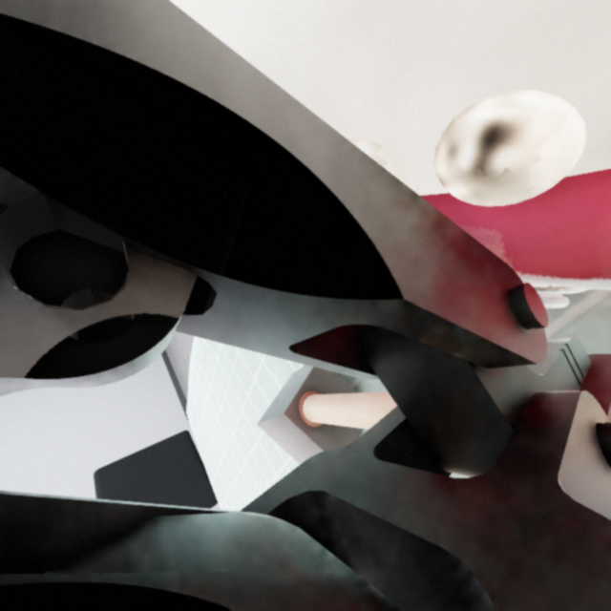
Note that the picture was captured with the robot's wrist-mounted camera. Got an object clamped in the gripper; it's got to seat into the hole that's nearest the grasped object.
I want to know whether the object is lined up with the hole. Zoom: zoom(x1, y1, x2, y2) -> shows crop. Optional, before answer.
zoom(260, 330, 370, 440)
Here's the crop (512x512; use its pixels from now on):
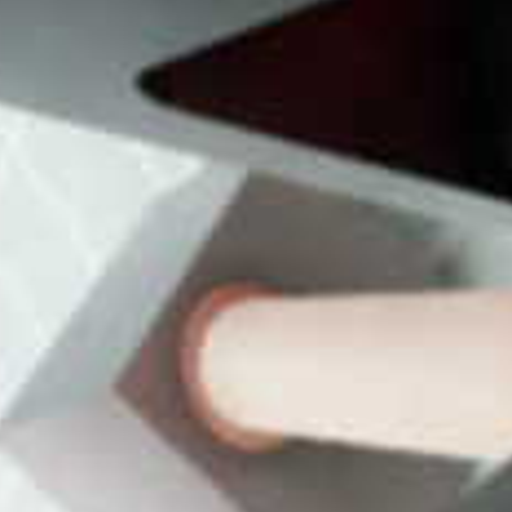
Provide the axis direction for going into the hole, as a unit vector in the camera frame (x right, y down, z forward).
[-0.52, 0.49, 0.70]
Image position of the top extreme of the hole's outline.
(228, 301)
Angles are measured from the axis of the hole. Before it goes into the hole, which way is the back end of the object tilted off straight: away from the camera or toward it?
The back end is tilted 4° toward the camera.
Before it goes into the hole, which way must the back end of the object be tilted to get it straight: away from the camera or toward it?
The back end must be tilted 4° away from the camera.
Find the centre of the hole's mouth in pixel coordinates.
(248, 364)
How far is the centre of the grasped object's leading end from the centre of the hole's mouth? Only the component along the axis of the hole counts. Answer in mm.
2.0 mm
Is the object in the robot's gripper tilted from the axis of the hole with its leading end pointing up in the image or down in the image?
up
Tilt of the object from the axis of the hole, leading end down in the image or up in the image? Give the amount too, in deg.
11 degrees up
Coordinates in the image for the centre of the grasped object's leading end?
(239, 362)
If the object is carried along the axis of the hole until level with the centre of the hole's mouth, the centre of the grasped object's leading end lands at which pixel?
(232, 365)
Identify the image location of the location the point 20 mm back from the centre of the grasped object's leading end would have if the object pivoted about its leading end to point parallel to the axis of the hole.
(327, 330)
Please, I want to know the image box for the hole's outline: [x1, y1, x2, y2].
[196, 300, 299, 431]
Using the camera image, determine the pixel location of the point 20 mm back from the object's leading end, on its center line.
(327, 366)
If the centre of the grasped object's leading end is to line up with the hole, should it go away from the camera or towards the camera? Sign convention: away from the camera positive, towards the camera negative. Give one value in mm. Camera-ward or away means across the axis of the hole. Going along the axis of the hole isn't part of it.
2.7
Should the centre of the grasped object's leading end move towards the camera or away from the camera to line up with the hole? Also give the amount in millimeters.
2.7 mm away
